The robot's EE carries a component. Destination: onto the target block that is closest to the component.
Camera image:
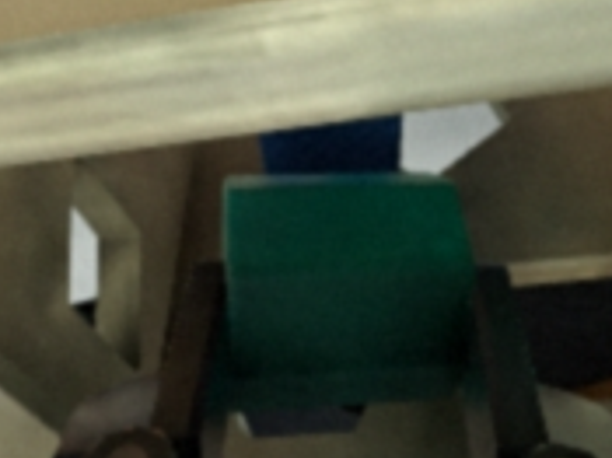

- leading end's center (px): x=326, y=196
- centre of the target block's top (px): x=330, y=150
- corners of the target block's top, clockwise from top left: x=251, y=103, x=404, y=102, x=400, y=190, x=265, y=192
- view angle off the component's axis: 57°
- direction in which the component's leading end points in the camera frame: [-0.11, -0.73, 0.68]
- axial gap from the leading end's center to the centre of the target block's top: 11.2 mm
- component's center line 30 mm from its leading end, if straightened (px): x=322, y=344
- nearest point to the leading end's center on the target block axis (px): x=329, y=196
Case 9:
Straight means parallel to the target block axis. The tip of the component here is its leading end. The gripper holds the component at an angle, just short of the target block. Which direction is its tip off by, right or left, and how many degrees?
Left, 7 degrees
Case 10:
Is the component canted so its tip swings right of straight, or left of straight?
Left
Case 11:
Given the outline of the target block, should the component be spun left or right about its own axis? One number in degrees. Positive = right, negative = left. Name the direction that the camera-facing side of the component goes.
-8
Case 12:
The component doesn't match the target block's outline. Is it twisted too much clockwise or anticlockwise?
clockwise
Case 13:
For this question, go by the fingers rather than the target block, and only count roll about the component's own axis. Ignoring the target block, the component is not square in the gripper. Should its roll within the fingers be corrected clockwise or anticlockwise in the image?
Anticlockwise
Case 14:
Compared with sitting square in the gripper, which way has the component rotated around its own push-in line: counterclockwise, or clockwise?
It has rotated clockwise, by 7 degrees.
